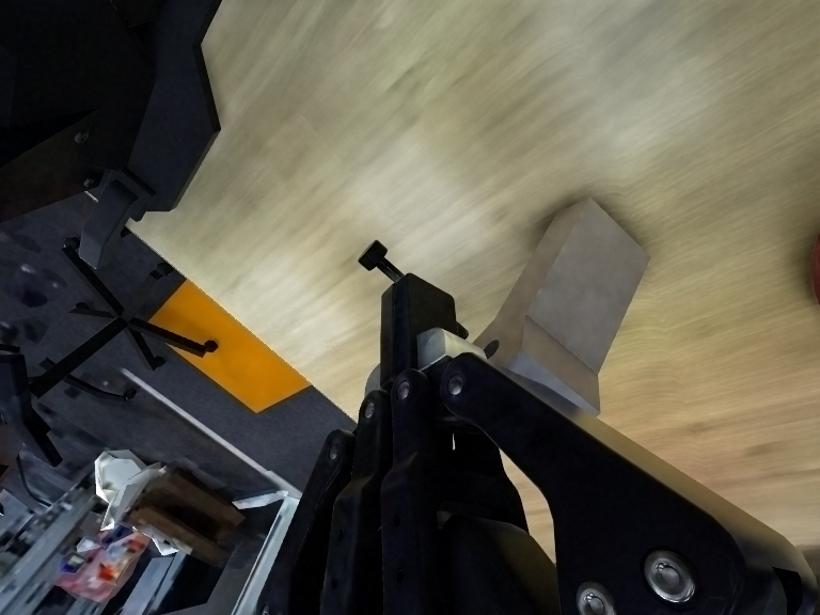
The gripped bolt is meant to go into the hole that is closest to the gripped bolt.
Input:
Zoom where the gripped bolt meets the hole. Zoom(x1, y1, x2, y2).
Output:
zoom(430, 290, 540, 400)
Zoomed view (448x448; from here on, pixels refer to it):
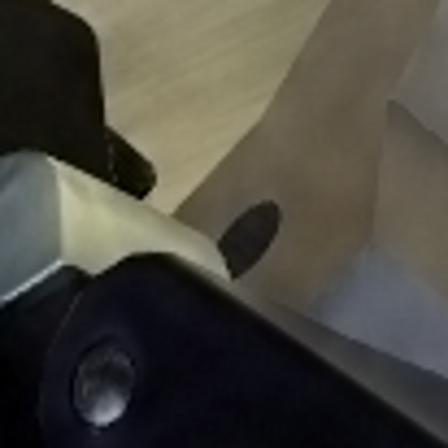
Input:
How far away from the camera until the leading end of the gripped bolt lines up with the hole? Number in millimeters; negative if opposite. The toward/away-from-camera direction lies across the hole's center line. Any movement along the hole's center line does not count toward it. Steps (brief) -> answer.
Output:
Leading end at (144, 188), hole at (244, 241)
Gap along the axis ≈ 13.1 mm
Pushed straight in, it lands at (250, 272)
Its miss has a component of 23.8 px towards the camera
Scale that way ≈ 4.93 px/mm
Offset = 23.8 / 4.93 = 4.8 mm
Answer: 4.8
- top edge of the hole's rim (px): (276, 202)
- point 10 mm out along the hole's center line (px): (166, 179)
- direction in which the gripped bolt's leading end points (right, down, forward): [0.73, 0.63, 0.26]
